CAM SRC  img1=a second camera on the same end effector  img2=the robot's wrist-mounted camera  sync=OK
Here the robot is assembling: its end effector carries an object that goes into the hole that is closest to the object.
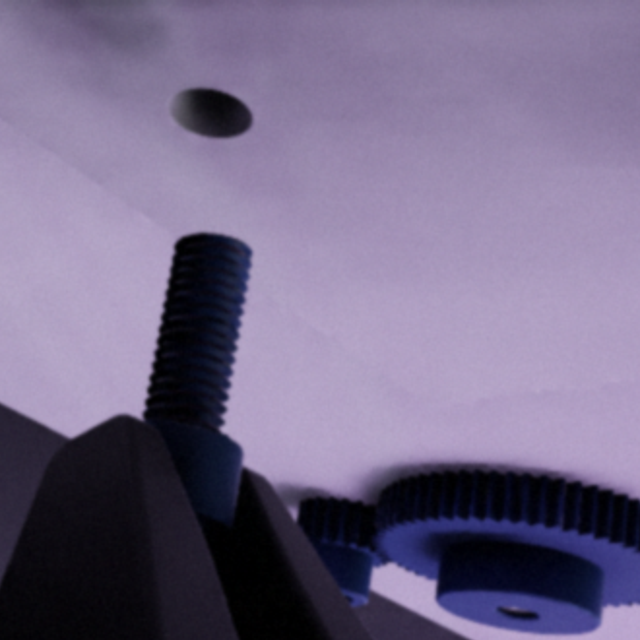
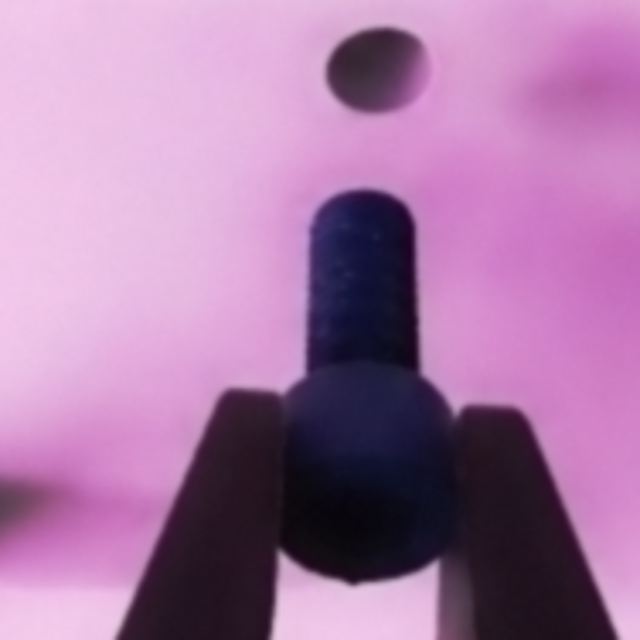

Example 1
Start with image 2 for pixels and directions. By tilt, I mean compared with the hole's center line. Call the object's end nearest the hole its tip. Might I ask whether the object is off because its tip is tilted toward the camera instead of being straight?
No

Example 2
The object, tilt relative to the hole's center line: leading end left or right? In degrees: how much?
Right, 3°

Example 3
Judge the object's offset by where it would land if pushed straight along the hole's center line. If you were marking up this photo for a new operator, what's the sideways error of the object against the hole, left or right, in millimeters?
Left, 3 mm

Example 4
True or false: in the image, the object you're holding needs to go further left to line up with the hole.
False
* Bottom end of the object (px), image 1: [214, 249]
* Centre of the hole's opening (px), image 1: [209, 114]
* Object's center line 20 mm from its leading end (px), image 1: [179, 439]
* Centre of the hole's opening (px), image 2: [380, 71]
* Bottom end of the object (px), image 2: [362, 224]
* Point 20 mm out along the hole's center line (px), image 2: [400, 242]
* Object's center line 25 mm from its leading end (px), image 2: [363, 486]
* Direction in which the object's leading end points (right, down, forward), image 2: [0.01, -0.53, 0.84]
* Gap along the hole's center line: 16 mm
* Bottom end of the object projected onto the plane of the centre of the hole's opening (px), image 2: [350, 94]
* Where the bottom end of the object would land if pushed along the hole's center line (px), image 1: [241, 119]

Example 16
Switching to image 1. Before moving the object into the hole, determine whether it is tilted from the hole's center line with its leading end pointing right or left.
Left

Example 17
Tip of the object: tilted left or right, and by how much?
Left by 2°
